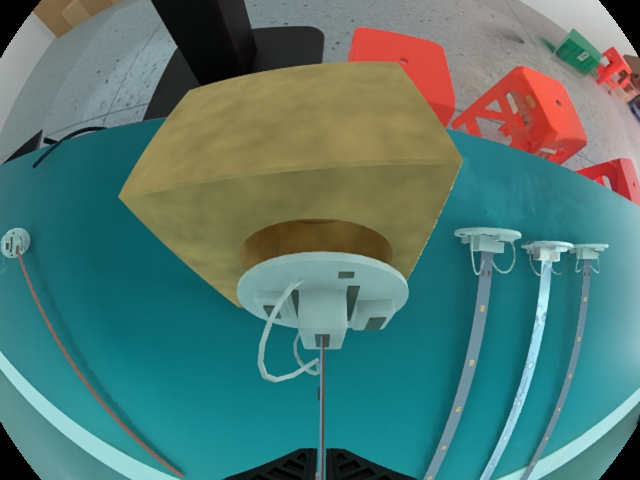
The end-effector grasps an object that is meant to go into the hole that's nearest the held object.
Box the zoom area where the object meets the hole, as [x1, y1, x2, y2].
[100, 120, 460, 480]
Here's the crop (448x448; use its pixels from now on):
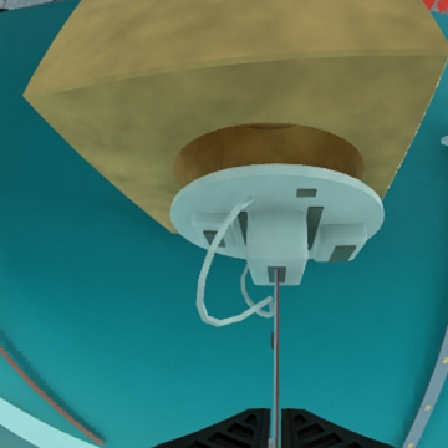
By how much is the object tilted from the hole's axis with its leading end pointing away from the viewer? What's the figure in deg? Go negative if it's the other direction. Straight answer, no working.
5
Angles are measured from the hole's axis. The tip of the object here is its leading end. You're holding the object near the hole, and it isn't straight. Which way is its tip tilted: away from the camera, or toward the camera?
away
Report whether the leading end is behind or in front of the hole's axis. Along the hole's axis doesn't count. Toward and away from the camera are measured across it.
in front
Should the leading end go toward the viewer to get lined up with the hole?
no
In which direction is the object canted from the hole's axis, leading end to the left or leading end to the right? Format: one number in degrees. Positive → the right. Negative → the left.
1
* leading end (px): (277, 221)
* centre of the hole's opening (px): (268, 179)
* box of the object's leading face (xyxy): [172, 161, 382, 253]
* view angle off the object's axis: 66°
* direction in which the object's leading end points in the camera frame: [0.01, -0.80, 0.60]
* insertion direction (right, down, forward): [-0.01, -0.85, 0.52]
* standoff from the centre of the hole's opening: 11.4 mm
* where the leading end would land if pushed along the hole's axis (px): (276, 171)
